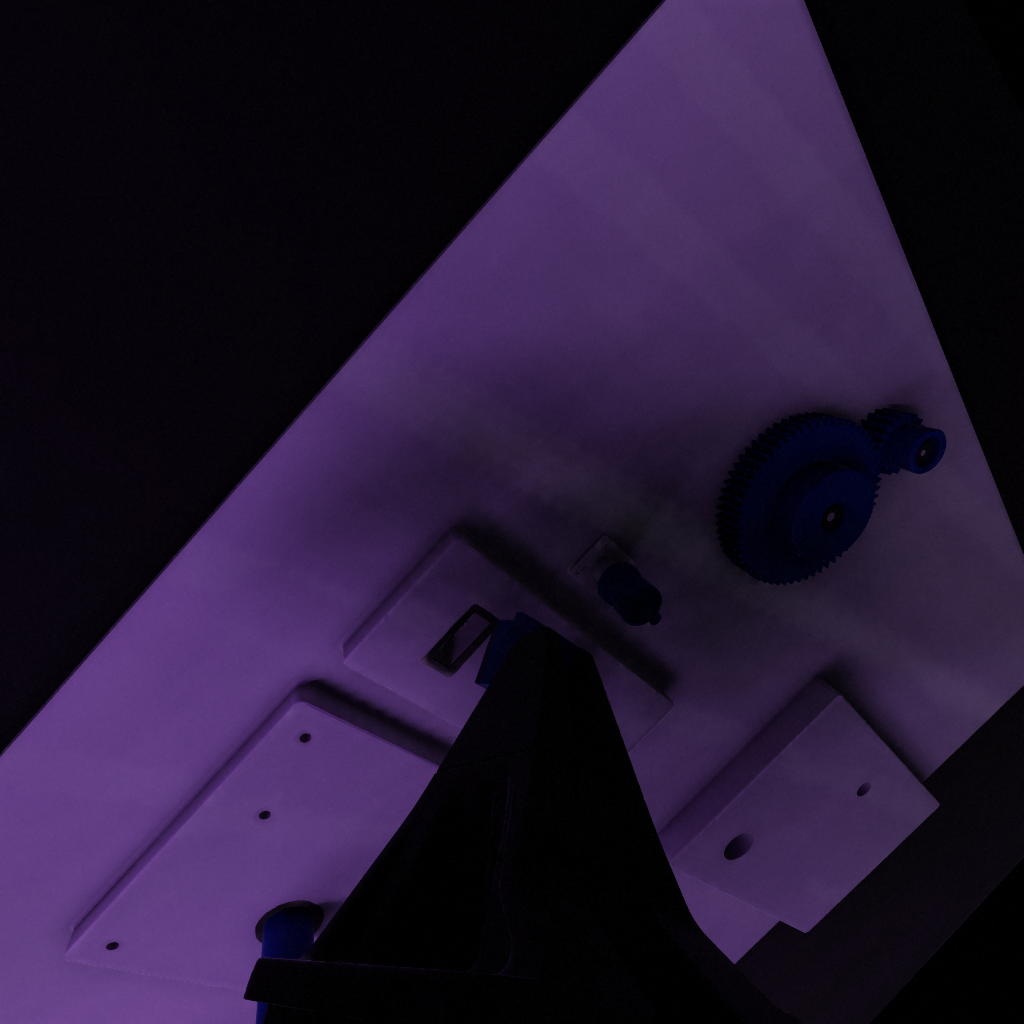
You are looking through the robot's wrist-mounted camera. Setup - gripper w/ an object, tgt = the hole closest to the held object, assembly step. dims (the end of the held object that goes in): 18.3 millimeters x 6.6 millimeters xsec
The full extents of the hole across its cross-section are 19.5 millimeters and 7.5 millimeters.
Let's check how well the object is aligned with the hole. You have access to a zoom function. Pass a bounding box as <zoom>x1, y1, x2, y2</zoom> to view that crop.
<zoom>370, 530, 580, 740</zoom>
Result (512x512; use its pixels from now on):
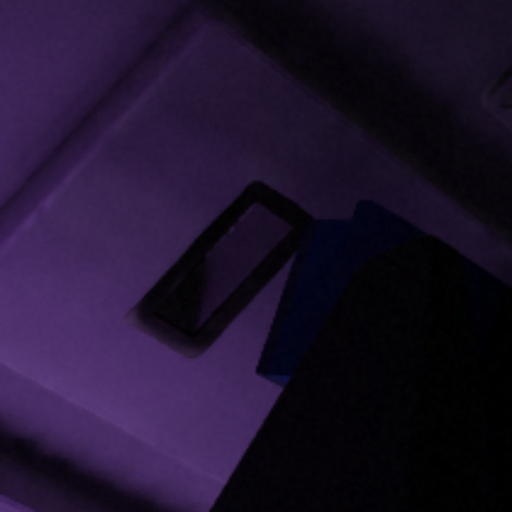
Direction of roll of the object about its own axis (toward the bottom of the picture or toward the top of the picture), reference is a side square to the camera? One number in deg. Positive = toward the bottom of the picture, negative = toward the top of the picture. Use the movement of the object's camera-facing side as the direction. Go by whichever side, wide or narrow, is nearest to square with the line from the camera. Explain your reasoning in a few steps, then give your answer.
Across its leading end, its midline runs from (275, 384) to (327, 231)
Square to the camera, that would run from (298, 390) to (306, 224)
So it's rolled about 21° toward the top of the picture
Answer: -21
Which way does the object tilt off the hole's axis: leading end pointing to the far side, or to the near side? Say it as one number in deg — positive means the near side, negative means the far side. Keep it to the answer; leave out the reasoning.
-20
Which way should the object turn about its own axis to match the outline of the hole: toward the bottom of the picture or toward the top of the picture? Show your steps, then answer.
Across its leading end, its midline runs from (275, 384) to (327, 231)
Matched to the hole, that would run from (272, 382) to (330, 233)
So it's rolled about 3° toward the bottom of the picture
Answer: Up
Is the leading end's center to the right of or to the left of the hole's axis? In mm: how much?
Right, 6.8 mm
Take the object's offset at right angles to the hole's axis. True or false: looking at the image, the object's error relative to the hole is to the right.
True
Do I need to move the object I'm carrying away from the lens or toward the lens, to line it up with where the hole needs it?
I need to move it away from the lens.
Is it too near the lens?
Yes
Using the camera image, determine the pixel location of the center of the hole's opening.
(224, 271)
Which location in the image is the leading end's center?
(302, 305)
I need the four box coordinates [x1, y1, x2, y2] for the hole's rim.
[150, 200, 297, 339]
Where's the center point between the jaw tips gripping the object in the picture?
(437, 276)
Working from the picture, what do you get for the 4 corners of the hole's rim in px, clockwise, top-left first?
(255, 200), (297, 229), (193, 339), (150, 313)
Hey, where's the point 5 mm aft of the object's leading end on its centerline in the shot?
(330, 307)
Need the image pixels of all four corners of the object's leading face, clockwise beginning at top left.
(307, 219), (346, 243), (296, 395), (254, 373)
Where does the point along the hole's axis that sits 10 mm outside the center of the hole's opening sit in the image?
(243, 319)
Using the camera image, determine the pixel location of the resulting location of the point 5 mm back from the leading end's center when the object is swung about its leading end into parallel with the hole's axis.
(314, 332)
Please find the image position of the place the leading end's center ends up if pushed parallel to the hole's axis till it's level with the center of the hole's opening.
(266, 230)
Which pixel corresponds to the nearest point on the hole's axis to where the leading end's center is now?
(255, 350)
